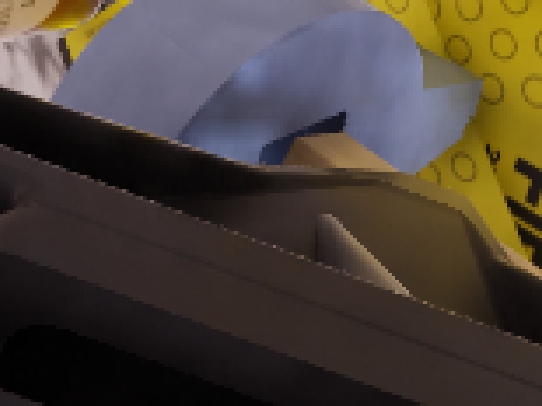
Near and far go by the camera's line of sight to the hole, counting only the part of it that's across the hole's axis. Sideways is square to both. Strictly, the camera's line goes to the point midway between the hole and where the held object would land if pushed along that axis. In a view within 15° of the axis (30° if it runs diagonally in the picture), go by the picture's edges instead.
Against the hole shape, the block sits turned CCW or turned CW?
CW

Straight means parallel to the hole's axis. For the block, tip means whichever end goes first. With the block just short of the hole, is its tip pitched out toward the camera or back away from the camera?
Out toward the camera

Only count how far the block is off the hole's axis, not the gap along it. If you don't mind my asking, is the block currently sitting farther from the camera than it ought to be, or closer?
closer

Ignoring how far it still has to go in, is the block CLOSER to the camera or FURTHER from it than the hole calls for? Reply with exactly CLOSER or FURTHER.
CLOSER
